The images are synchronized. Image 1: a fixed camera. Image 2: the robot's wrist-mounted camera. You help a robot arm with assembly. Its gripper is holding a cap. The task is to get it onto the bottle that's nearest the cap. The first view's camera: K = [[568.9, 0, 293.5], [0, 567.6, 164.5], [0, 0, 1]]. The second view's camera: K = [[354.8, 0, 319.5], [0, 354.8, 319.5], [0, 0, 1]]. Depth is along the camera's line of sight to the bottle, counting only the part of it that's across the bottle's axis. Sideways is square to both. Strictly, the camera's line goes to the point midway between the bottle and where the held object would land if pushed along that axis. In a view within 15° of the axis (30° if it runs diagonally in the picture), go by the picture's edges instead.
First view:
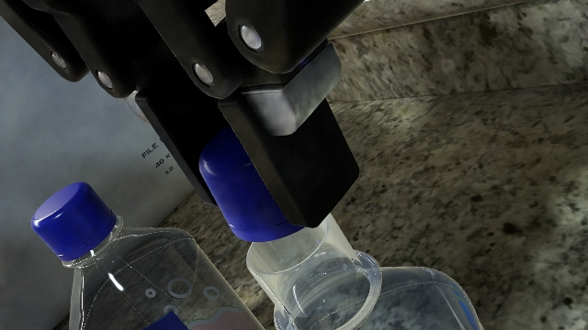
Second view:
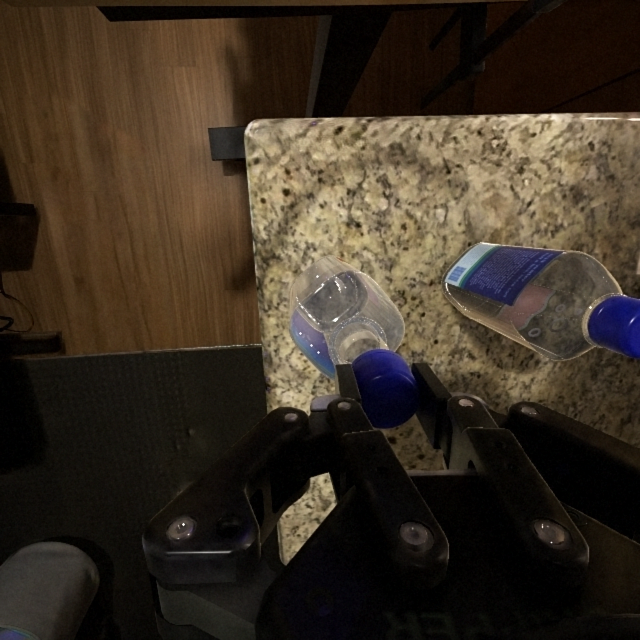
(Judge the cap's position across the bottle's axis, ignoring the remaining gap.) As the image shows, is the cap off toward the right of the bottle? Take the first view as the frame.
Yes

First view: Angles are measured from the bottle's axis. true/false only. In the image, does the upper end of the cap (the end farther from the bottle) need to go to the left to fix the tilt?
true

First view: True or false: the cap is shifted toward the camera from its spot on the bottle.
False

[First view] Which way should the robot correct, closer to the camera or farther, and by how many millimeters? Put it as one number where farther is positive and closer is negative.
-8.2 mm

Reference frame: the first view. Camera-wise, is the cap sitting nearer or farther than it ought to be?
farther
